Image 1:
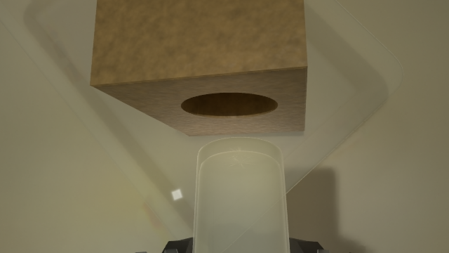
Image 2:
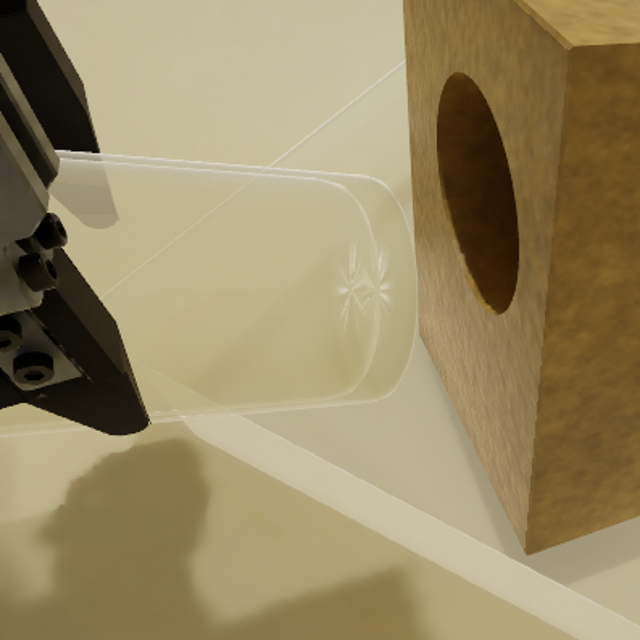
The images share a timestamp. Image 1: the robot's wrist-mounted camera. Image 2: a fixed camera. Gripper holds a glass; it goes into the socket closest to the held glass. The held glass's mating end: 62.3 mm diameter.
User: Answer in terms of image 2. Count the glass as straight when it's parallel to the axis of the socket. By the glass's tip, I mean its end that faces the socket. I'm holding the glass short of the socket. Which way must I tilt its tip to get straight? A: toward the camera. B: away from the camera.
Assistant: A
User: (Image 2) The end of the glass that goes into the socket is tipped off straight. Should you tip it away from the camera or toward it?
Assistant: toward
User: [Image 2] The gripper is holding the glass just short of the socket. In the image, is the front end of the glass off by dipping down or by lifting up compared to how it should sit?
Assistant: down
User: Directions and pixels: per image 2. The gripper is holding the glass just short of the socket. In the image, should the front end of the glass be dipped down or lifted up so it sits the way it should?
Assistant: up
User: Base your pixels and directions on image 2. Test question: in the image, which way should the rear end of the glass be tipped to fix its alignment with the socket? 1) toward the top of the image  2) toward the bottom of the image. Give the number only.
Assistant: 2
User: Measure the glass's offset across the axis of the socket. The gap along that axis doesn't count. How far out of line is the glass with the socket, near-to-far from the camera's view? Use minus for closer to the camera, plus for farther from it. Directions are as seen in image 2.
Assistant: +11 mm
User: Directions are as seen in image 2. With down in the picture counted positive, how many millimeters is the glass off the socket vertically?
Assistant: 21 mm
